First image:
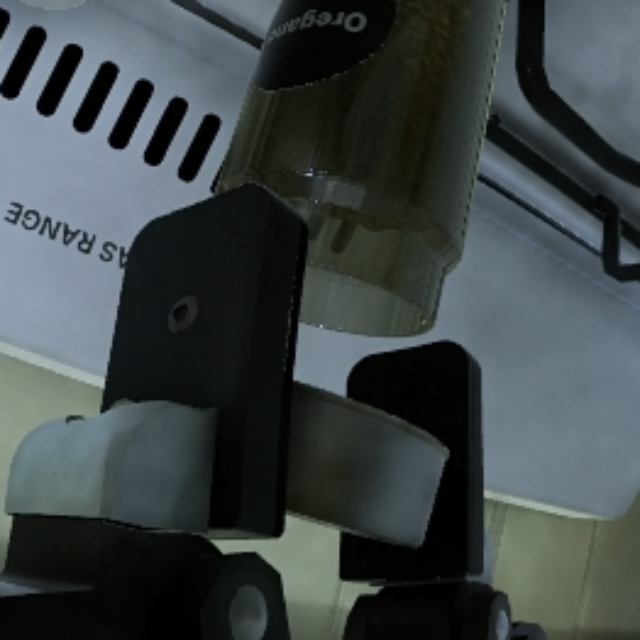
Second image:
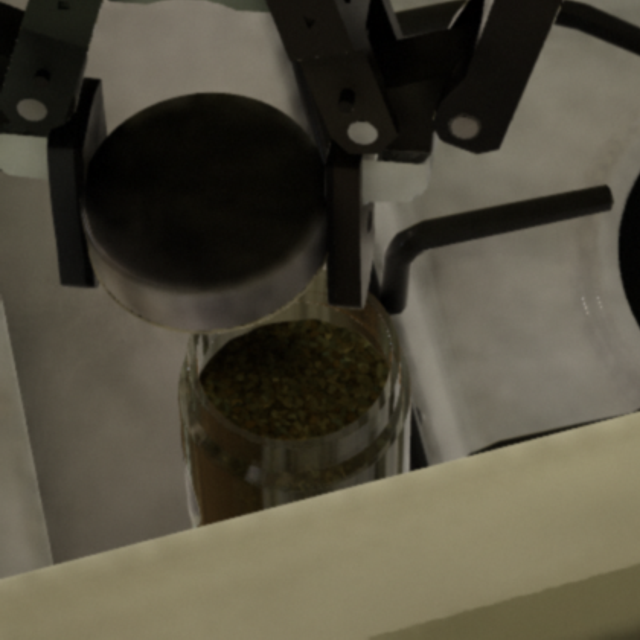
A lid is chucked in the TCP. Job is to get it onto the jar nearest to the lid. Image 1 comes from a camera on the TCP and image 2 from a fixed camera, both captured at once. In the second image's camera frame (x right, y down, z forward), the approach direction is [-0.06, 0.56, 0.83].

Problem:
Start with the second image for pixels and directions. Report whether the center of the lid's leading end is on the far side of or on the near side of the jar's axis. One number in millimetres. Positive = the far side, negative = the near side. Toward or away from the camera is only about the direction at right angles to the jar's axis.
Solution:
15.4
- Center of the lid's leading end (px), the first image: [287, 409]
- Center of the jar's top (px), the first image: [318, 301]
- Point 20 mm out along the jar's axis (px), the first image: [288, 415]
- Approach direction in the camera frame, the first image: [0.24, -0.92, 0.31]
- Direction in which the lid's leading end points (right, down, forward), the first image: [0.28, -0.89, 0.35]
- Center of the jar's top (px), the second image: [293, 354]
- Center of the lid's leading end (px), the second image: [211, 230]
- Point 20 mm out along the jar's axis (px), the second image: [290, 298]
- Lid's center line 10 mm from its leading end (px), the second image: [205, 200]
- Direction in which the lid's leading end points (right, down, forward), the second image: [0.01, 0.56, 0.83]
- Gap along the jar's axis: 21.1 mm
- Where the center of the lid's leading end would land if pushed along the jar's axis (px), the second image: [216, 291]
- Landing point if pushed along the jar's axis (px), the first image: [324, 266]
